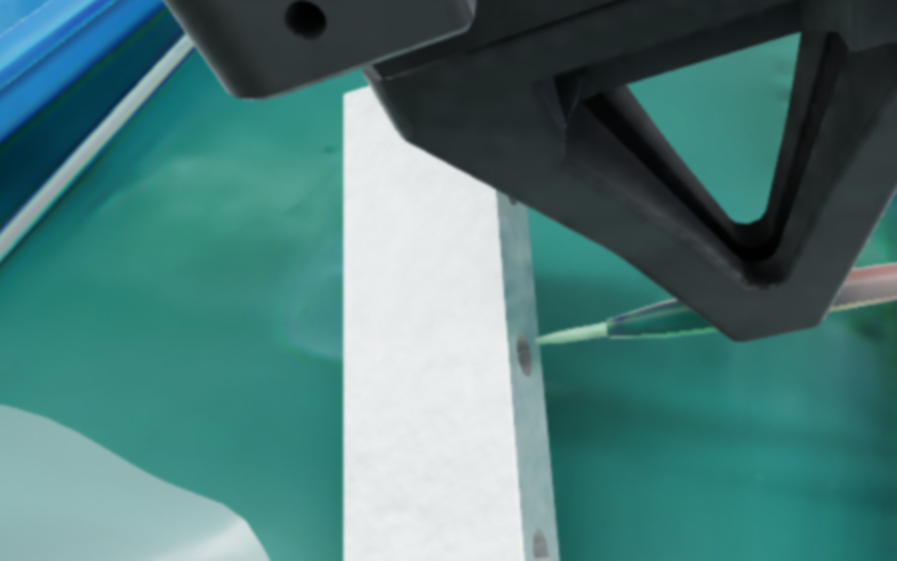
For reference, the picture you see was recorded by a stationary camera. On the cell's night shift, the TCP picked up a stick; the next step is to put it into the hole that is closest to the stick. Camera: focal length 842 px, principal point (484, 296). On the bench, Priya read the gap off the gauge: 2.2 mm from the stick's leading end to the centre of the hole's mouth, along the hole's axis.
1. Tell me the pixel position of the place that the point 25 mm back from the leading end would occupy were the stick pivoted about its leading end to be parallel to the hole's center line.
(677, 314)

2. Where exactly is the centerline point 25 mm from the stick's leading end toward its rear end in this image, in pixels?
(678, 317)

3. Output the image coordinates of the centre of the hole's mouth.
(524, 355)

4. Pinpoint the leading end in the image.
(536, 341)

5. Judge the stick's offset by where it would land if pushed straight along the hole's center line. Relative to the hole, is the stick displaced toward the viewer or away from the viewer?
Away from the viewer

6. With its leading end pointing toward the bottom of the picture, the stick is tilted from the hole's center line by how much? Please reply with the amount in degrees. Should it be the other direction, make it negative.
-1

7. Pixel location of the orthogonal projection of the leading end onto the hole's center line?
(535, 352)

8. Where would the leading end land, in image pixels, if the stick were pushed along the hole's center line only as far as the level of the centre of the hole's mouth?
(524, 343)
